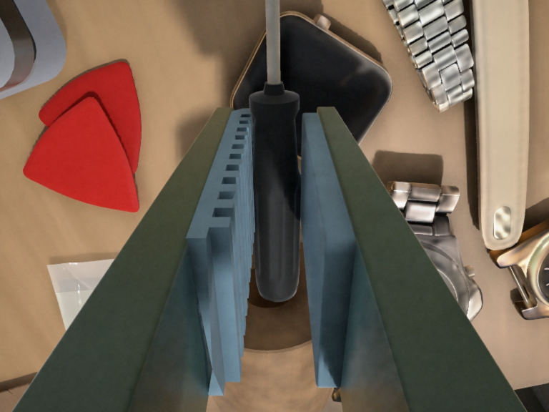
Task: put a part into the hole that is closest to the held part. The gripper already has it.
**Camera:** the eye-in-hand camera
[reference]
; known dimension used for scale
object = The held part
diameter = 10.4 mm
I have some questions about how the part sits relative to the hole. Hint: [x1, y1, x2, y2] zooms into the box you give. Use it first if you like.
[150, 140, 400, 390]
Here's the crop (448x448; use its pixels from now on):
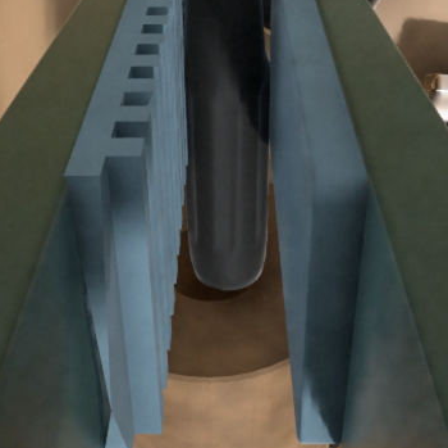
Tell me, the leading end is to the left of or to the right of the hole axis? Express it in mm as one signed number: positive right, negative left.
+2.2
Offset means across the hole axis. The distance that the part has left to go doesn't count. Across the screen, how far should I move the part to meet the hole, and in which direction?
2.2 mm to the left
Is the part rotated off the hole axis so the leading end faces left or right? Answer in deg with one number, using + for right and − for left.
-0.1
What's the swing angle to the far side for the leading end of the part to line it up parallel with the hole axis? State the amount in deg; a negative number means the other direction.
+3.7
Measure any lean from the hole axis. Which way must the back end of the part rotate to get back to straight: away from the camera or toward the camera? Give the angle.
Toward the camera, 3.7°
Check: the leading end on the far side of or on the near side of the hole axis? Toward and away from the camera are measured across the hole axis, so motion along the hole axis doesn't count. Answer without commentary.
near side
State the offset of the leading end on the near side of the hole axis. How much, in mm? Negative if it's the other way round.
+4.5
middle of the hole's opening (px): (212, 260)
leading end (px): (228, 271)
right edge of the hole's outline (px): (264, 258)
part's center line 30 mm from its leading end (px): (224, 75)
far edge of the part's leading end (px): (227, 247)
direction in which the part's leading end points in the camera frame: [0.02, 0.85, 0.52]
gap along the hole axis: 2.5 mm
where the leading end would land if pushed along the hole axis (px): (228, 283)
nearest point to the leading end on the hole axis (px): (211, 247)
